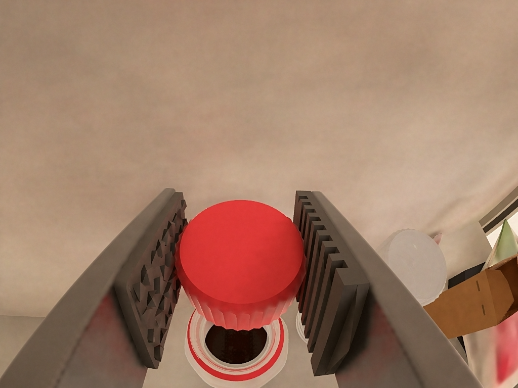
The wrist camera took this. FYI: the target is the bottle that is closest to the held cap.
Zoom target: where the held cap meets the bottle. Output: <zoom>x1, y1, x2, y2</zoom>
<zoom>70, 88, 370, 388</zoom>
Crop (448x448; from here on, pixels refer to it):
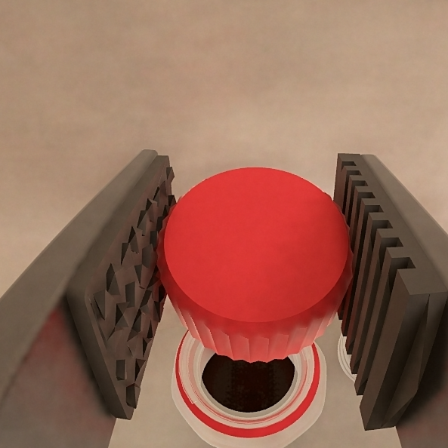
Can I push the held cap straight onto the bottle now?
Not yet. Swing the held cap's upper end 9 deg down in the image, pivoting on its bottom. Move the held cap 1.3 mm left and 13.9 mm down in the image. Then push it straight on.
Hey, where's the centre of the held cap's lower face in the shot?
(256, 283)
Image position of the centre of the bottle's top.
(246, 362)
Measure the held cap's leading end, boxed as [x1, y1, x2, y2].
[172, 216, 339, 364]
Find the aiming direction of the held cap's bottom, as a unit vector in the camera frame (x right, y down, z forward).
[-0.06, 0.70, 0.71]
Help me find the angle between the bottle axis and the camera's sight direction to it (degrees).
5 deg
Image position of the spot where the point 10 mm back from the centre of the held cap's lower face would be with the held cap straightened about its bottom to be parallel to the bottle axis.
(256, 265)
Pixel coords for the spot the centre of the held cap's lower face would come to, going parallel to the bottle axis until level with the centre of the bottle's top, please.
(255, 293)
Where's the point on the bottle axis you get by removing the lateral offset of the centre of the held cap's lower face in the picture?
(246, 359)
